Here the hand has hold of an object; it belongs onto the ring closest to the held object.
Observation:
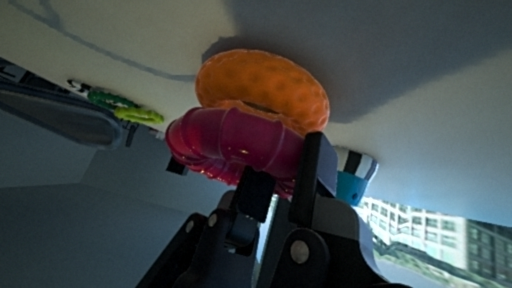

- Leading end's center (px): (250, 145)
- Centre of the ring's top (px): (255, 124)
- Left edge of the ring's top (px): (201, 107)
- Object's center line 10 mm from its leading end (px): (246, 158)
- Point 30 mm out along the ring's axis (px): (241, 167)
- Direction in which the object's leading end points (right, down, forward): [0.25, -0.87, 0.42]
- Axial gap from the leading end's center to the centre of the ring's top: 14.1 mm
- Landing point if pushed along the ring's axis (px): (256, 126)
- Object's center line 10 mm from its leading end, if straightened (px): (246, 159)

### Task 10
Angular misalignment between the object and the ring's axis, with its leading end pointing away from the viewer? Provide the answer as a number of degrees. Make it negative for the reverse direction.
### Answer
12

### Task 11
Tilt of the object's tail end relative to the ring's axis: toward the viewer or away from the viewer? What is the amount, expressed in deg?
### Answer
12° toward

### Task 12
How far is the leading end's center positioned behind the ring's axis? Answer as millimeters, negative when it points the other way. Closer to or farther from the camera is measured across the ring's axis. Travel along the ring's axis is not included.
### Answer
3.0

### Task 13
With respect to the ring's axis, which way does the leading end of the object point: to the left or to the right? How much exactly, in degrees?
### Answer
0°
